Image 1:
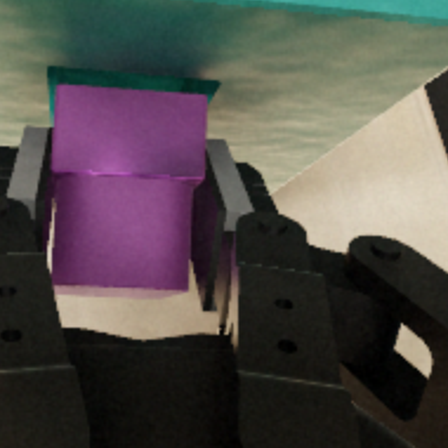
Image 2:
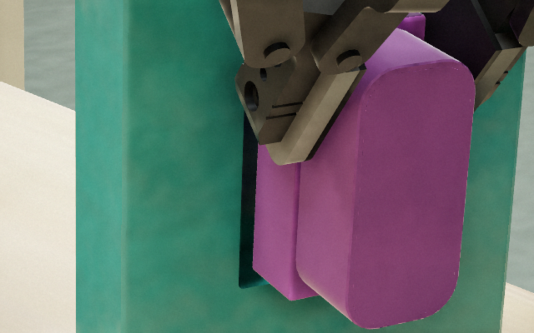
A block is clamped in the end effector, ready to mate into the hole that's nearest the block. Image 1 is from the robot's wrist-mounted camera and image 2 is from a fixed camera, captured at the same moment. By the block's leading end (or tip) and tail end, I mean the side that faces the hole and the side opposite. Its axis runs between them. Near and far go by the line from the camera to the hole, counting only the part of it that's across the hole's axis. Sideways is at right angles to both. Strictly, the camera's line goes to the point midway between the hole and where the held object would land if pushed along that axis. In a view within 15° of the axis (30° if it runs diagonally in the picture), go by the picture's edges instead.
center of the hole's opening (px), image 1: (123, 121)
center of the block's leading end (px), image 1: (121, 128)
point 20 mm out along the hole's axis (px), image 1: (118, 201)
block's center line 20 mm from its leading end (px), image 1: (117, 211)
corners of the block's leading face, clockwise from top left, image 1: (55, 83), (208, 94), (167, 160), (59, 153)
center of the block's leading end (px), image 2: (317, 132)
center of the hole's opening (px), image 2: (312, 140)
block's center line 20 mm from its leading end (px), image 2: (363, 164)
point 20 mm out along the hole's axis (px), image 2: (357, 170)
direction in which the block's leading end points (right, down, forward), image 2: [-0.48, -0.36, 0.80]
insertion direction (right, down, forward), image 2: [-0.46, -0.34, 0.82]
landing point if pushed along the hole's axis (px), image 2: (311, 129)
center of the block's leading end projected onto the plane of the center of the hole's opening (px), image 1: (122, 117)
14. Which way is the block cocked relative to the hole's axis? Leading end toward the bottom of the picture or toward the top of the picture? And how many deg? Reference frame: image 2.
1° up
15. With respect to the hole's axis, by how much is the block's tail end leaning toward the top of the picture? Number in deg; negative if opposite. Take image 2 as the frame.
-1
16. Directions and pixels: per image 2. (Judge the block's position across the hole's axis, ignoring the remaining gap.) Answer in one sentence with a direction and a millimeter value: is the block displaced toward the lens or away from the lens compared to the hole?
It is displaced 2 mm toward the lens.
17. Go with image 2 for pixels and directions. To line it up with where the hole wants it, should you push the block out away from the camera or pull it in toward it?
Push out
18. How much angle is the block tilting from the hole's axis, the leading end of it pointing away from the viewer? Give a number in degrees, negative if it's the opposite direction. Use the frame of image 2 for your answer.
-1
